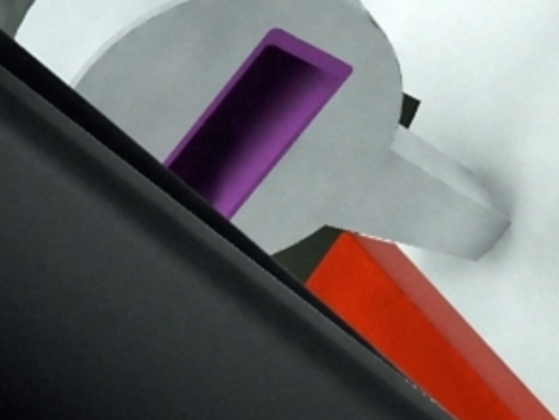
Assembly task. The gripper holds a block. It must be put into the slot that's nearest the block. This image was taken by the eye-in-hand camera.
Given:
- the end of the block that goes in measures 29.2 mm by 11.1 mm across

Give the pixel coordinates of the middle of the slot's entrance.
(239, 141)
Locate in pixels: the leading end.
(308, 317)
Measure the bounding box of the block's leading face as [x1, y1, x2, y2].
[220, 226, 395, 398]
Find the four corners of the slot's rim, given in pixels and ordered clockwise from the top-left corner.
(268, 41), (340, 78), (214, 230), (137, 205)
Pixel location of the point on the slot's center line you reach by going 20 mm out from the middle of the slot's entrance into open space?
(296, 227)
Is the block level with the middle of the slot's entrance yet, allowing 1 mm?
No
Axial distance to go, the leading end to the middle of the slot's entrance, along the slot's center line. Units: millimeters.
38 mm
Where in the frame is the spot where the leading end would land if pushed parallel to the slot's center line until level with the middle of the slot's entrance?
(199, 142)
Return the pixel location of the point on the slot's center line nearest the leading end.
(350, 311)
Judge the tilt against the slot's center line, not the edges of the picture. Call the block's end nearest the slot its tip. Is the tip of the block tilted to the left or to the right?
The tip is tilted to the left.
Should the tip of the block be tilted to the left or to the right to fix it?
The tip should be tilted to the right.
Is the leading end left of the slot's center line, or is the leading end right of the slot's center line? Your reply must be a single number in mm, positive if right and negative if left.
-5
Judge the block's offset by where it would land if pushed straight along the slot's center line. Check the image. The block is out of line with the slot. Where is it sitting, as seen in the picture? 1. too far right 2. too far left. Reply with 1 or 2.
2
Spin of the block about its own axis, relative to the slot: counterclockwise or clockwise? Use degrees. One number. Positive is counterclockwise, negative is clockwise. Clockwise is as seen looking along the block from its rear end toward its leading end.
+1
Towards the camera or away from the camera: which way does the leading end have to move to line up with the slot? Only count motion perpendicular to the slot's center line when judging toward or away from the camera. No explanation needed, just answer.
Away
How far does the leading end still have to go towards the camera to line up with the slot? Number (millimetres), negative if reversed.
-4
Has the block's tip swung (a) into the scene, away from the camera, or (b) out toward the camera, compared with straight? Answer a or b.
b
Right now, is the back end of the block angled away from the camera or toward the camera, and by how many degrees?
Away from the camera, 2 degrees
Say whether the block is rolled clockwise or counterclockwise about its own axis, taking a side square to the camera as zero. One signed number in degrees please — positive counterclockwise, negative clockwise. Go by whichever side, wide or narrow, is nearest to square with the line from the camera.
+27
